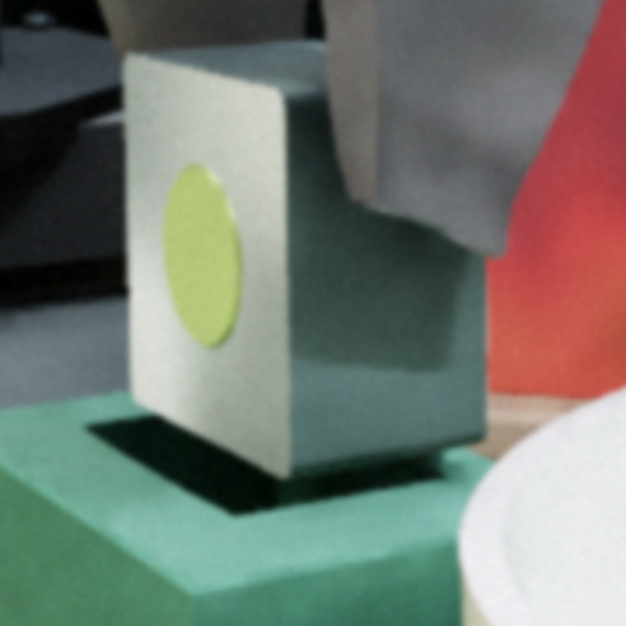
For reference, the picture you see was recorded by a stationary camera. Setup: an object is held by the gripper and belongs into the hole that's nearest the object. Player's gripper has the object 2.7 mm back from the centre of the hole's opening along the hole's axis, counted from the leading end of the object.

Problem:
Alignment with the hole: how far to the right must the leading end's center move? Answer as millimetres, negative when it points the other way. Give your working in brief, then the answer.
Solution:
Leading end at (303, 423), hole at (257, 450)
Gap along the axis ≈ 2.7 mm
Pushed straight in, it lands at (304, 449)
Its miss has a component of 46.8 px to the right
Scale that way ≈ 9.92 px/mm
Offset = 46.8 / 9.92 = 4.7 mm
Final answer: -4.7

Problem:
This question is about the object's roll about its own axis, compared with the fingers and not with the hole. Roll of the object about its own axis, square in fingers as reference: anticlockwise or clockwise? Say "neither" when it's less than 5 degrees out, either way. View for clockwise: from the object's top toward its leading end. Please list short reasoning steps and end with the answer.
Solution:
Across its leading end, its midline runs from (206, 439) to (396, 407)
Square in the fingers, that would run from (204, 438) to (397, 408)
So it's rolled about 2° anticlockwise
Final answer: neither

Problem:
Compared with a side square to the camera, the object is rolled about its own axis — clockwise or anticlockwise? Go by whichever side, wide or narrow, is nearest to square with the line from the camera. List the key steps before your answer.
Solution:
Across its leading end, its midline runs from (206, 439) to (396, 407)
Square to the camera, that would run from (196, 427) to (409, 418)
So it's rolled about 26° anticlockwise
Final answer: anticlockwise
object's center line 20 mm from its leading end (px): (300, 230)
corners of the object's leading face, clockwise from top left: (131, 400), (314, 372), (488, 447), (290, 483)
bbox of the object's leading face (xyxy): [131, 372, 488, 483]
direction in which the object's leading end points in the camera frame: [0.00, 0.99, 0.11]
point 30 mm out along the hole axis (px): (252, 160)
